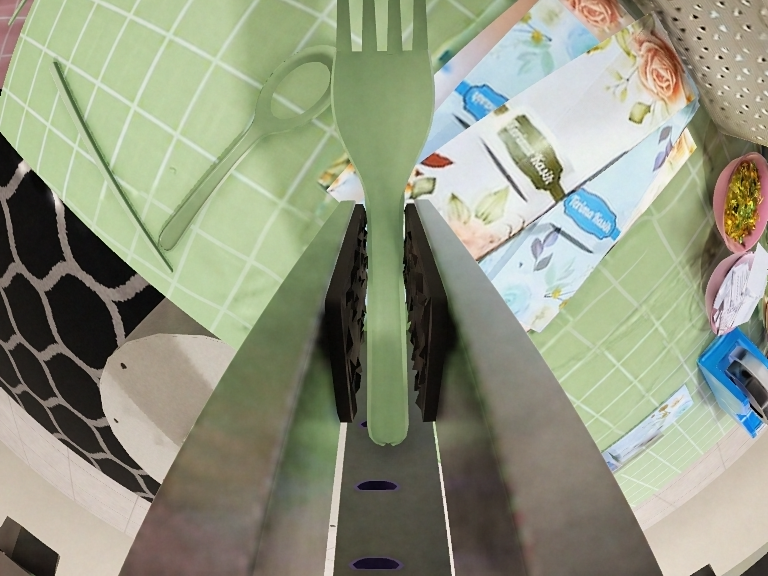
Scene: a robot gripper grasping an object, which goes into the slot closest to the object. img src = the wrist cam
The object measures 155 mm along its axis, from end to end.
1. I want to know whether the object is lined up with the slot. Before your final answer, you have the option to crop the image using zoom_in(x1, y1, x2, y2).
zoom_in(250, 320, 480, 550)
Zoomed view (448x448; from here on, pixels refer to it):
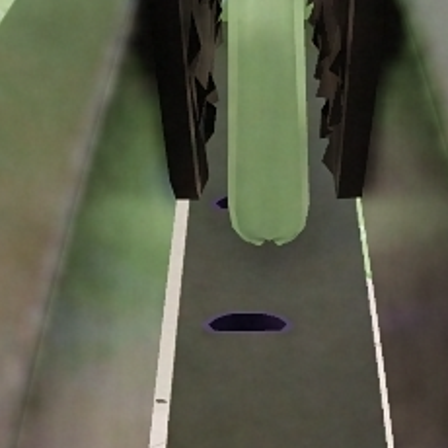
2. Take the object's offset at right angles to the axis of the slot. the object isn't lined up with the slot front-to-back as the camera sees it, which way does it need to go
forward, toward the camera
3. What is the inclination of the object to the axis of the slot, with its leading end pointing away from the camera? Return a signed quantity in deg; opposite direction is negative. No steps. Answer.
1
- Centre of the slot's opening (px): (247, 322)
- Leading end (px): (268, 241)
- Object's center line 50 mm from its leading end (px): (267, 48)
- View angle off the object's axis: 36°
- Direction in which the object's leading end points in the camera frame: [0.01, 0.88, 0.47]
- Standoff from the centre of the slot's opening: 16 mm
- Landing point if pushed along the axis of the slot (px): (269, 283)
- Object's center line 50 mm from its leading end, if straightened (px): (265, 45)
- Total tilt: 1°
